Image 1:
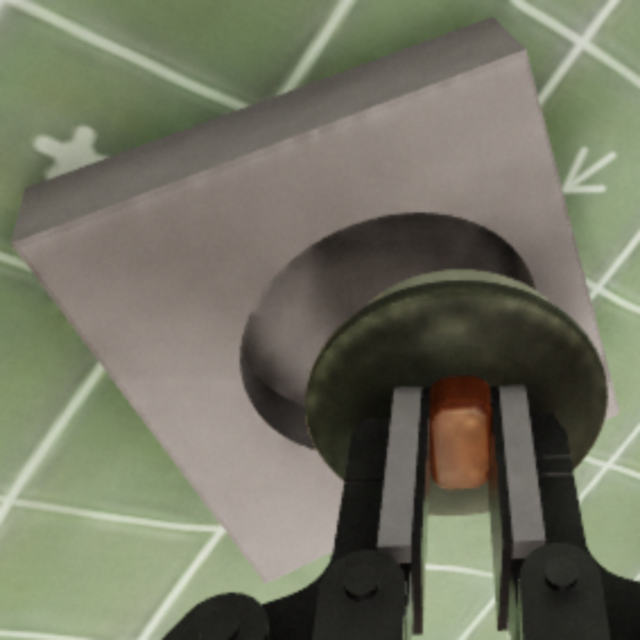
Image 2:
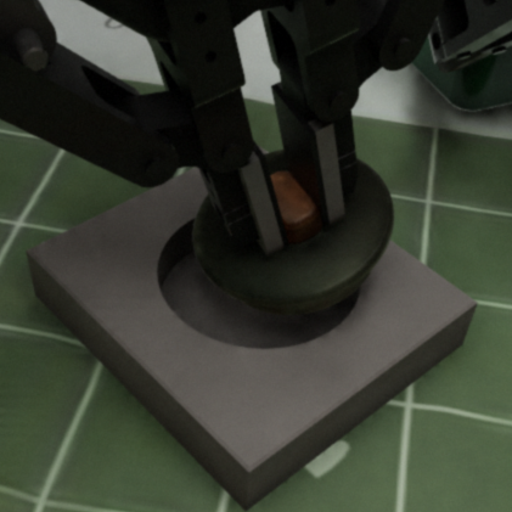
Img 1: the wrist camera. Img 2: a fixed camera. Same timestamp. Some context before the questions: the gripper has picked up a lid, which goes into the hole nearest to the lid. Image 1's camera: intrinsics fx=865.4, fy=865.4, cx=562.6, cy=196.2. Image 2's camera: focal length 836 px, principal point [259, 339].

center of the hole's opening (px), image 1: [398, 342]
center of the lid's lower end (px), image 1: [459, 365]
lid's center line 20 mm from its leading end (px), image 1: [459, 435]
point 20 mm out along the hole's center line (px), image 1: [421, 406]
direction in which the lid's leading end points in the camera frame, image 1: [-0.11, -0.49, 0.87]
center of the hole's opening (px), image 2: [259, 270]
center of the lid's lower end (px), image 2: [298, 249]
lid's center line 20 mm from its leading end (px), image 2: [287, 204]
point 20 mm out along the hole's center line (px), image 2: [263, 221]
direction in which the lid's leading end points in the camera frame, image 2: [0.20, 0.55, 0.81]
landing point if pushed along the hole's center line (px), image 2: [296, 267]
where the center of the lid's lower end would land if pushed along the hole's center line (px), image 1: [449, 343]
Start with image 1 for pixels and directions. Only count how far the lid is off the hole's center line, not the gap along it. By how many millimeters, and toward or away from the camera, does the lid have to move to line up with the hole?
6 mm toward the camera.
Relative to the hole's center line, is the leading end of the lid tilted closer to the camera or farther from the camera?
farther
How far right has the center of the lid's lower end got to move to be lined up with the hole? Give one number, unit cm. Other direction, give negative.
-1.0
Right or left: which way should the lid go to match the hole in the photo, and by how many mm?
Left, 10 mm
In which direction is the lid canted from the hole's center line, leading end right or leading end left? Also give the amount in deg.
right, 15°
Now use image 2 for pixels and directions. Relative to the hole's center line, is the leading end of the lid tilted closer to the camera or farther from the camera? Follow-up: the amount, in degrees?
farther, 8°
